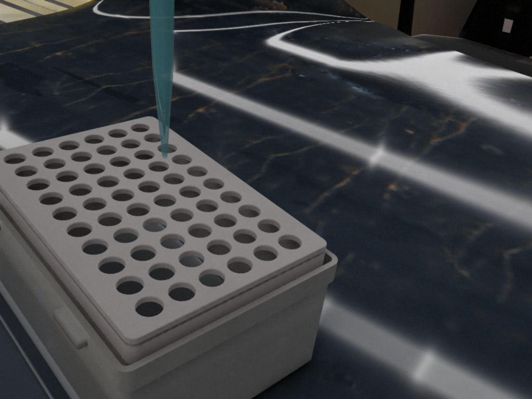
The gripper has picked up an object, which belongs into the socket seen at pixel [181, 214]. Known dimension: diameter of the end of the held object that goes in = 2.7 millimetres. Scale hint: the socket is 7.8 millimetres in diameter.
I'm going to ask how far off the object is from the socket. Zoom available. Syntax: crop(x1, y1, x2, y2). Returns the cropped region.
crop(50, 70, 240, 260)
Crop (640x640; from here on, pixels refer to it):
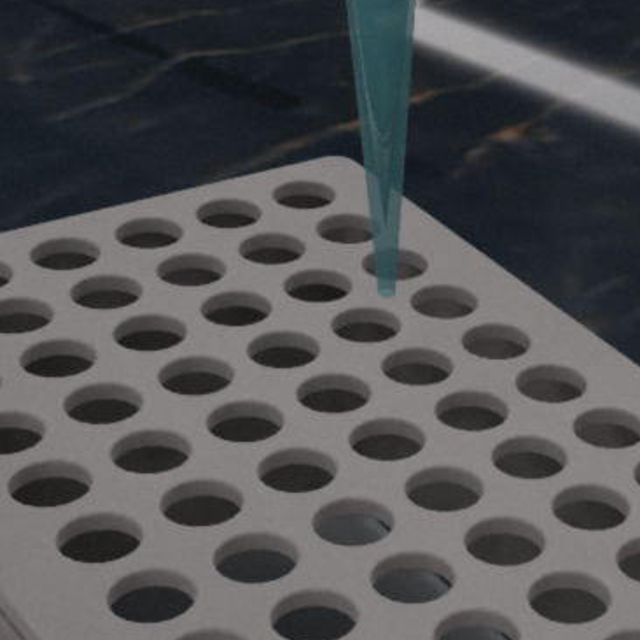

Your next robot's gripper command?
Swing the object's back end 2° farther from the camera, pivoting on its bottom. Move the object 6.0 mm right and 4.5 mm closer to the camera. Then guide it straight in.

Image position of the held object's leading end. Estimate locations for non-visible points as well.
(386, 293)

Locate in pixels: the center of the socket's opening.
(444, 488)

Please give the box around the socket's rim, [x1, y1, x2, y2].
[405, 466, 482, 510]

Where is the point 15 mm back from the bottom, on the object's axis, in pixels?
(384, 153)

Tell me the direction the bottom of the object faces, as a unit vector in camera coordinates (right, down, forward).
[-0.09, 0.81, 0.58]

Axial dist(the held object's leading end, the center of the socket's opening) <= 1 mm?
no

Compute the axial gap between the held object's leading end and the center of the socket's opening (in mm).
19.7

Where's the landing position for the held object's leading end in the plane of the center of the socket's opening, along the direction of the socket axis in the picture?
(384, 461)
